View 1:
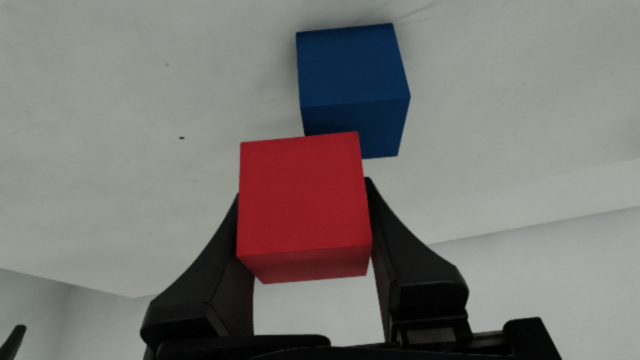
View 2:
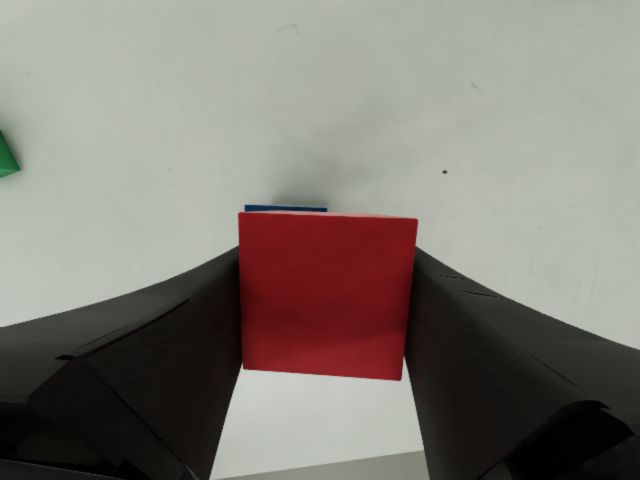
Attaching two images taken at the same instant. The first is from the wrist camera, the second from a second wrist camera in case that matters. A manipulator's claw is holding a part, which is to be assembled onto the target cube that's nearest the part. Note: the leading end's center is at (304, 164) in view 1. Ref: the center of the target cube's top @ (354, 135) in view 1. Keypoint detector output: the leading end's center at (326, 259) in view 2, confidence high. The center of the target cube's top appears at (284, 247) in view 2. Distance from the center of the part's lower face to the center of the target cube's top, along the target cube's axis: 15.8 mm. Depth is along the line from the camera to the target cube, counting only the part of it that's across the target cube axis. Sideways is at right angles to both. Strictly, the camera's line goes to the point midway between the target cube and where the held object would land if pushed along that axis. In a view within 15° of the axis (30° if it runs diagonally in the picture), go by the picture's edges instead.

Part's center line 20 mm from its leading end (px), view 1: (306, 202)
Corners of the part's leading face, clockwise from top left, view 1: (239, 141), (357, 130), (355, 183), (262, 191)
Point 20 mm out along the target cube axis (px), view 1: (359, 169)
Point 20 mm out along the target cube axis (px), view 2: (276, 255)
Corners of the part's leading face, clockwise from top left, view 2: (280, 210), (377, 213), (370, 305), (279, 300)
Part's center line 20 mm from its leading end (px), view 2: (325, 270)
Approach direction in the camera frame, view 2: [0.06, -0.18, 0.98]
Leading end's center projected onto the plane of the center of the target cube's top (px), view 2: (327, 252)
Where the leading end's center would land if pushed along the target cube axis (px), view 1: (302, 137)
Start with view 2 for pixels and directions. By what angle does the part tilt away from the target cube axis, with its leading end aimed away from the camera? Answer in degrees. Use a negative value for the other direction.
2
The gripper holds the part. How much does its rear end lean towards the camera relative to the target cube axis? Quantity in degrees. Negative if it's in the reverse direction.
2
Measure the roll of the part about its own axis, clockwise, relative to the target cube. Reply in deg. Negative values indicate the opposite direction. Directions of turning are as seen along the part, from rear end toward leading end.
0
